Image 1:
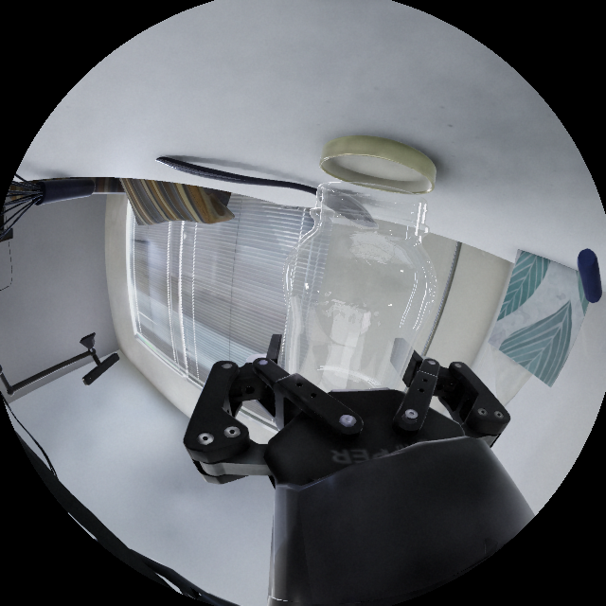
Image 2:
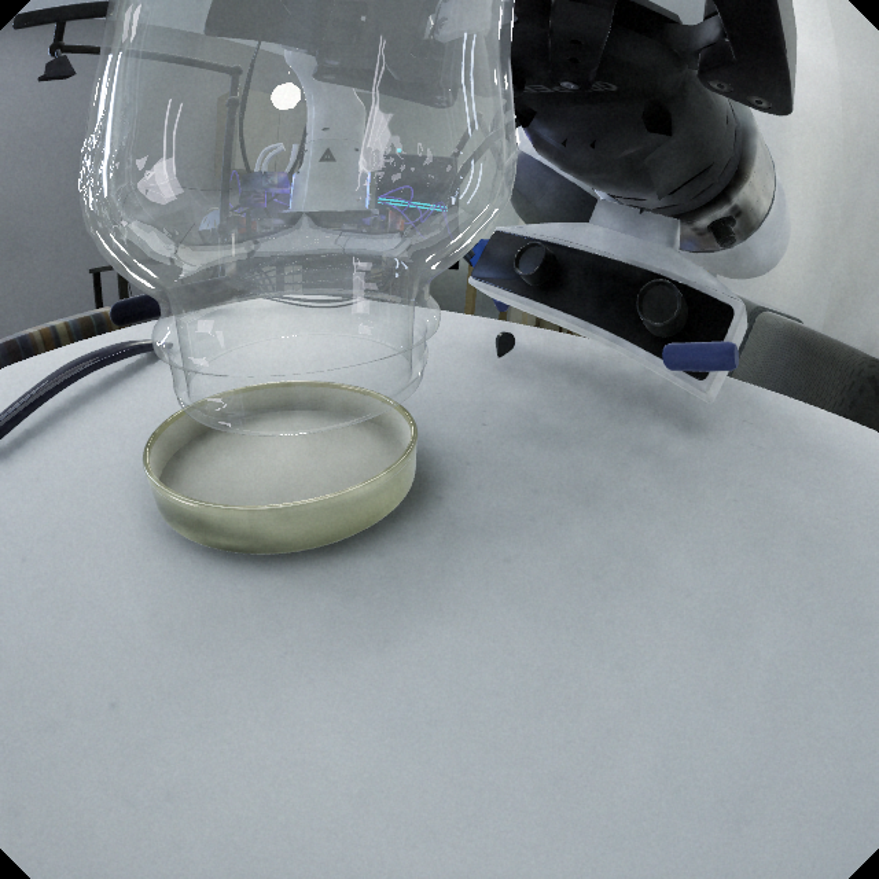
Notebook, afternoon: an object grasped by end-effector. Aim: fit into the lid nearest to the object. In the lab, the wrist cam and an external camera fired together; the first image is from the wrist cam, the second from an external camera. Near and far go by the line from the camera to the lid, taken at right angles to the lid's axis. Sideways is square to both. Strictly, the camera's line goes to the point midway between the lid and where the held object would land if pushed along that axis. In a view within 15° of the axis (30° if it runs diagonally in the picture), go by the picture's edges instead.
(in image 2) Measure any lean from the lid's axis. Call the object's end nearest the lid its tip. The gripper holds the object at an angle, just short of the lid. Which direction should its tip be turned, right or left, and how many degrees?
Left, 2 degrees
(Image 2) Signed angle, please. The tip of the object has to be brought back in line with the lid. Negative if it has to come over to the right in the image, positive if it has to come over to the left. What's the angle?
2°
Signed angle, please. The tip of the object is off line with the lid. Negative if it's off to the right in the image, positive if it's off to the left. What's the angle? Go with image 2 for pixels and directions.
-2°
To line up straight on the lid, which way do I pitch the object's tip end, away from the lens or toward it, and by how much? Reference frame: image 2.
Toward the lens, 6°
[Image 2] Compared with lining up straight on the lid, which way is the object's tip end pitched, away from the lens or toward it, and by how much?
Away from the lens, 6°
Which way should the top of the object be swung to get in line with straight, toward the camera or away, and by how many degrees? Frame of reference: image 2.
Away from the camera, 6°
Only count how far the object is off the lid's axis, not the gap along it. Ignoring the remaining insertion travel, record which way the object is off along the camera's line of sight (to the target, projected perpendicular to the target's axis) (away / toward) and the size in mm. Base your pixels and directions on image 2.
Away, 5 mm
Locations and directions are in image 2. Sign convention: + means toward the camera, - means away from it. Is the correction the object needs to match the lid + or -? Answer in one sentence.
The correction is +.
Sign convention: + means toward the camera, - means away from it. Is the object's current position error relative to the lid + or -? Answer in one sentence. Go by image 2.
The error is -.
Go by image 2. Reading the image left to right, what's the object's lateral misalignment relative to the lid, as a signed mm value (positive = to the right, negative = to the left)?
+6 mm
